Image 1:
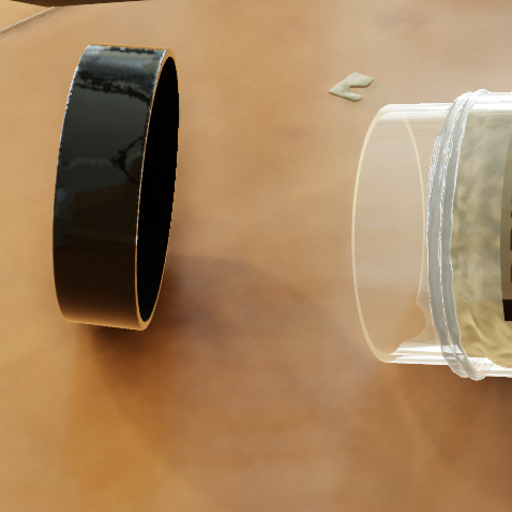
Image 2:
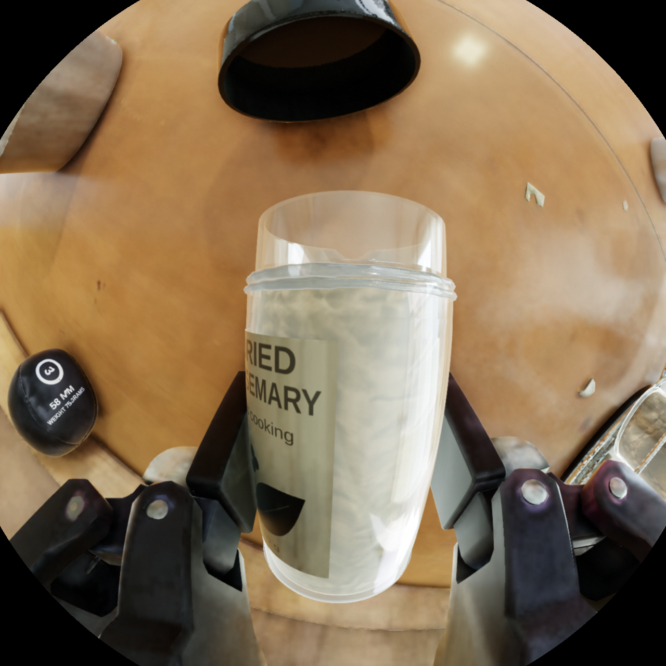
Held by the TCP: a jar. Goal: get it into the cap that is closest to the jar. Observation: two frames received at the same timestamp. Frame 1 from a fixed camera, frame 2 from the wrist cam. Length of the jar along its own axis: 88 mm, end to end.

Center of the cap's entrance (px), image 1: (158, 190)
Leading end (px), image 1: (390, 234)
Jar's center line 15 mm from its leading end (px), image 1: (487, 234)
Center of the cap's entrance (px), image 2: (321, 80)
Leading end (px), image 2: (351, 230)
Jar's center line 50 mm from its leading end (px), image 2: (343, 449)
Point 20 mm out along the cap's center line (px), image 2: (336, 154)
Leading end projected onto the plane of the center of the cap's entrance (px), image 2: (325, 89)
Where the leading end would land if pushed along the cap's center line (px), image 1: (159, 211)

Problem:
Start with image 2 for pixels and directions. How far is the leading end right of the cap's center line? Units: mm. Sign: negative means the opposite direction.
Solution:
0.6

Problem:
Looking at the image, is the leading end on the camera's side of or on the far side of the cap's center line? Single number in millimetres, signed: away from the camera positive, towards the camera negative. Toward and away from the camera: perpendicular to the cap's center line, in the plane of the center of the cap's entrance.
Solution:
4.7

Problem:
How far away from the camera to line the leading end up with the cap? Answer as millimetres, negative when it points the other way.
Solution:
-4.7

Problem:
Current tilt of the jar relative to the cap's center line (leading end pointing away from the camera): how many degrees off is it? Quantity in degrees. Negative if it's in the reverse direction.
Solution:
15

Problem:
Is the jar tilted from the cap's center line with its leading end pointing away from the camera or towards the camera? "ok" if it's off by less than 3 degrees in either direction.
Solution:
Away

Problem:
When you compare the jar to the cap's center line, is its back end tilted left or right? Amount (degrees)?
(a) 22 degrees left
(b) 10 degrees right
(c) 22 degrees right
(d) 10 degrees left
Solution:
d

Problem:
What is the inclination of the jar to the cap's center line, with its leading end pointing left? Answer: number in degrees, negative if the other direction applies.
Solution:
-10

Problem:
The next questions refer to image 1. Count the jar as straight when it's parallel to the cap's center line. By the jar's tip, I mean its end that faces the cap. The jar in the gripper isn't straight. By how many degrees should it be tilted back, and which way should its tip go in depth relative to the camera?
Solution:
17°, tip toward the camera

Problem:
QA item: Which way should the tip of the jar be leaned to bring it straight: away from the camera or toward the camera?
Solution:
The tip should be leaned 17° toward the camera.
